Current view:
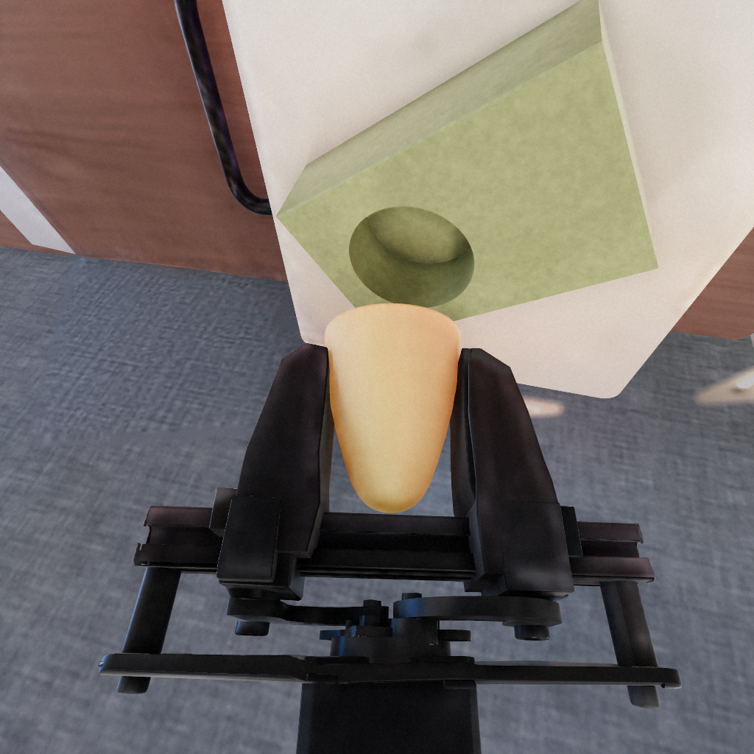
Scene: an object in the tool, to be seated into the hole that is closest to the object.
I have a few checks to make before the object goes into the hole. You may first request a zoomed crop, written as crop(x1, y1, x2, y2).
crop(140, 180, 580, 620)
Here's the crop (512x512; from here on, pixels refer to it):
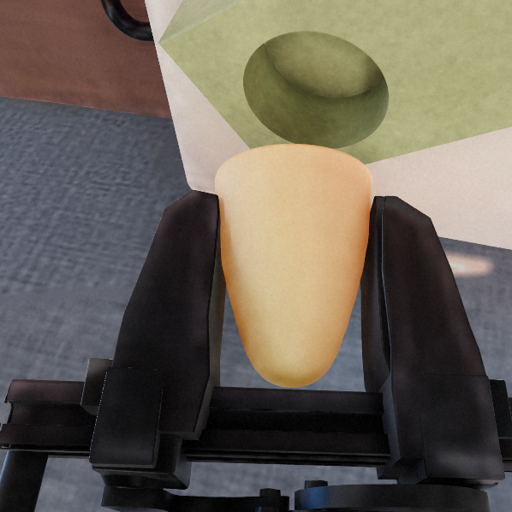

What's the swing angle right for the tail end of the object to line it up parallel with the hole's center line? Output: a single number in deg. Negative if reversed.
-14

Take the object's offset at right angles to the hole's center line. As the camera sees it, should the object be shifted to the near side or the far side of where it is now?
the near side

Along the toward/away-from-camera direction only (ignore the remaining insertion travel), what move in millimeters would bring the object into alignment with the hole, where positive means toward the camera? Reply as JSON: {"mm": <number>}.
{"mm": 4.1}

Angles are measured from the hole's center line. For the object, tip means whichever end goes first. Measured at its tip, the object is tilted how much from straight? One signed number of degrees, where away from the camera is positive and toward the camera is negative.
-12°

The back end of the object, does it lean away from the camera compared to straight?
Yes

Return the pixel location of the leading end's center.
(293, 181)

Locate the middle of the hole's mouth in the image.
(313, 96)

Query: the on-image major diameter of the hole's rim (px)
148 px

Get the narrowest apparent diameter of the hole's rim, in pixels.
114 px

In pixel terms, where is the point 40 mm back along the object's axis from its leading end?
(290, 364)

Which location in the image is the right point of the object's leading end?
(369, 186)

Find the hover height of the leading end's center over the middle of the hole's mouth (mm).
23.5 mm

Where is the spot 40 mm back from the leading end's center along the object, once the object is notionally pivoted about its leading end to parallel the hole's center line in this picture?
(245, 346)

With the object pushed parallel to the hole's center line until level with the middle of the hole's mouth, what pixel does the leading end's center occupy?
(313, 109)
